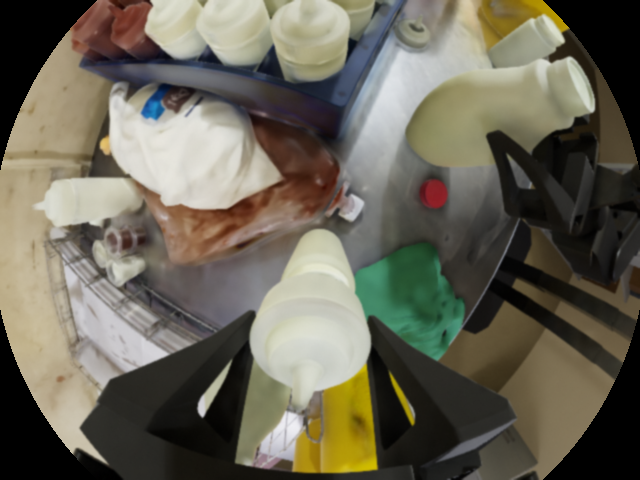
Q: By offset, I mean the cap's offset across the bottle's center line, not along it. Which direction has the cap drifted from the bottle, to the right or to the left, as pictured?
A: It has drifted to the left.

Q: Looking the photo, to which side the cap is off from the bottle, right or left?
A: Left

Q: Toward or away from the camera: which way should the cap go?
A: Away from the camera

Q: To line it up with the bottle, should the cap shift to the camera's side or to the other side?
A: the other side

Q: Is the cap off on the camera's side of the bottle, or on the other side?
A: the camera's side
